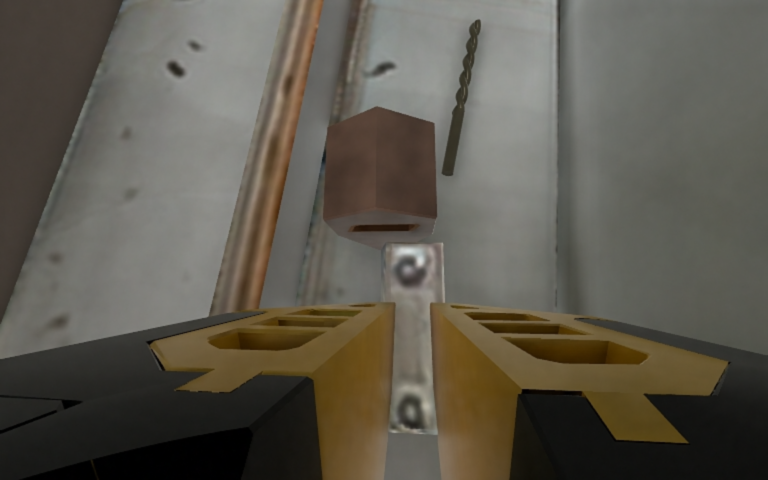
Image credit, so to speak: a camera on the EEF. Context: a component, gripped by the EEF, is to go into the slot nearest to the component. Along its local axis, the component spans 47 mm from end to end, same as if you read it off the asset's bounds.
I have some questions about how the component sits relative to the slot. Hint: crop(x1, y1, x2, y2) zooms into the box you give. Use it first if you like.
crop(250, 120, 610, 480)
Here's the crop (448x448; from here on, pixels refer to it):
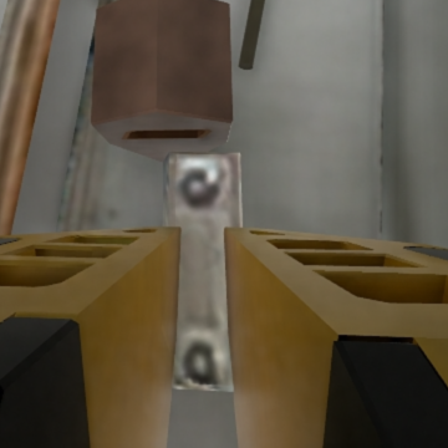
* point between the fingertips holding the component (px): x=200, y=253
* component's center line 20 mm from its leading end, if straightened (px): x=201, y=248
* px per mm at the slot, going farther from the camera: 1.1
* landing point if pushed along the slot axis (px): x=200, y=130
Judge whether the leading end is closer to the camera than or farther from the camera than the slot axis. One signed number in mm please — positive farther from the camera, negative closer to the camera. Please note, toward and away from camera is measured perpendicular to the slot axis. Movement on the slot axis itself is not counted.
-3.5
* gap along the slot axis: 5.0 mm
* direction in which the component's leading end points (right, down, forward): [0.01, -0.97, 0.24]
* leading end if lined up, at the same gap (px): x=164, y=156
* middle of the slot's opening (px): x=164, y=134
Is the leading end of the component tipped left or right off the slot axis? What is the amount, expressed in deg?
0°
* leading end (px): x=200, y=152
